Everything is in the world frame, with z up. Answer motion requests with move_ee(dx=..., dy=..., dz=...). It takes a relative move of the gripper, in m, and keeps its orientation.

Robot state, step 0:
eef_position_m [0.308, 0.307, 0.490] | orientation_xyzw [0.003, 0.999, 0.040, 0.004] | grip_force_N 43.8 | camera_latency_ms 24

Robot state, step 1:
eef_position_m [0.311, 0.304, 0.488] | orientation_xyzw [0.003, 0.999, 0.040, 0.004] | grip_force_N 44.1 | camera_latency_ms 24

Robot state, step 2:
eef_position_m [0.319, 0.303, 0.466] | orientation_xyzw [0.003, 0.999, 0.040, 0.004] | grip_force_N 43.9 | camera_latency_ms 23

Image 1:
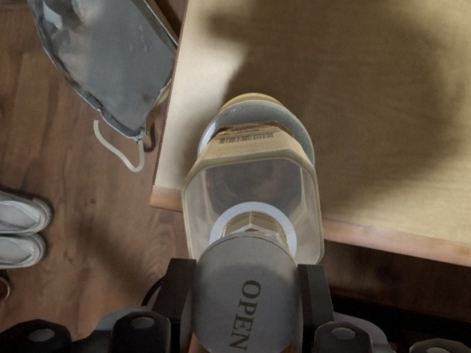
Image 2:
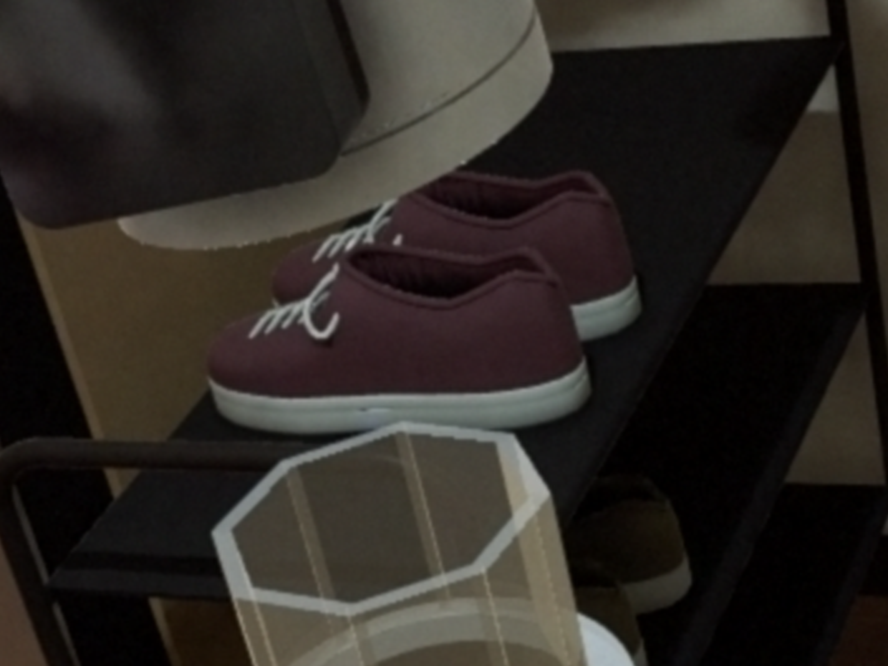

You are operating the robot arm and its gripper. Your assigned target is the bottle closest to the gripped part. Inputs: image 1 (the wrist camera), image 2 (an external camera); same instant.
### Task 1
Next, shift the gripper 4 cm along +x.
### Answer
move_ee(dx=0.040, dy=0.000, dz=0.000)
